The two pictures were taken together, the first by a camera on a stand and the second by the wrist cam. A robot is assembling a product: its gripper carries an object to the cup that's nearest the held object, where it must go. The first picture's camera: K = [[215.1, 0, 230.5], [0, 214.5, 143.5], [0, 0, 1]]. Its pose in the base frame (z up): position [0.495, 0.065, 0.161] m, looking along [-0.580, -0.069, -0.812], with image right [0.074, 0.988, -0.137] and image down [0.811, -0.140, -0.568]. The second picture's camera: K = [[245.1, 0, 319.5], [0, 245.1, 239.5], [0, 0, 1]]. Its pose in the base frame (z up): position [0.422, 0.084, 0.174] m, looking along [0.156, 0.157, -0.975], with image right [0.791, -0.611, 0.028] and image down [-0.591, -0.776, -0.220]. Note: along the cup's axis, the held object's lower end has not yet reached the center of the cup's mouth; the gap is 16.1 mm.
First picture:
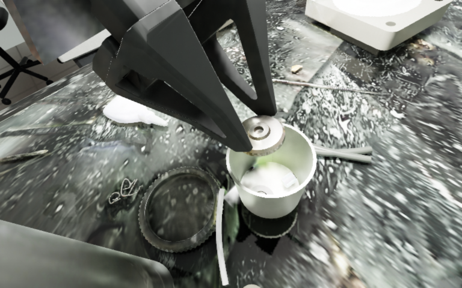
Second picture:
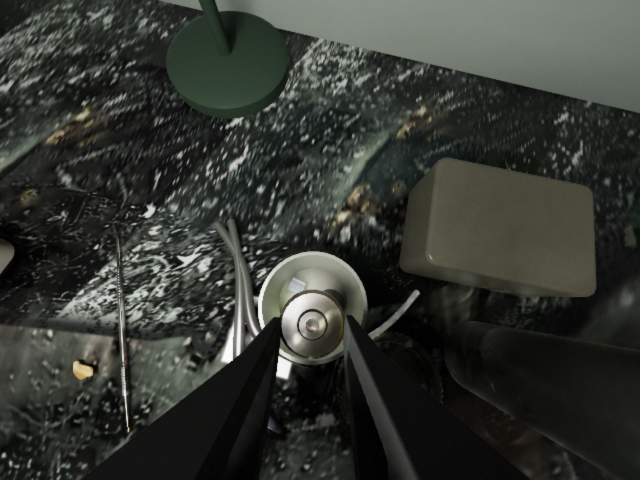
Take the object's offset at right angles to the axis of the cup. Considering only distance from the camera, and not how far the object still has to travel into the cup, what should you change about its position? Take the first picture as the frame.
Move it closer to the camera
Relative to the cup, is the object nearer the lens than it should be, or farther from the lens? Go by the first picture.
Farther
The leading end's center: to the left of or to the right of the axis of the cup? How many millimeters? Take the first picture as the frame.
6 mm left
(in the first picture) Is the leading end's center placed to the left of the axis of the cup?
yes
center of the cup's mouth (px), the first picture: (269,155)
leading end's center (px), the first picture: (260,137)
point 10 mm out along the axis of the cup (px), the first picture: (269,147)
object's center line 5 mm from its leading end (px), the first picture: (259,132)
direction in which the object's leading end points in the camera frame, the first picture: [0.21, 0.61, 0.76]
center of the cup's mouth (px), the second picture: (313,305)
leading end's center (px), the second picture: (312,322)
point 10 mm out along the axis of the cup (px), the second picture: (313,306)
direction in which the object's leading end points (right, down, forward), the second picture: [-0.02, 0.12, 0.99]
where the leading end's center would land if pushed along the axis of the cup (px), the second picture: (312,318)
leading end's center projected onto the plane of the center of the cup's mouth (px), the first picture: (260,150)
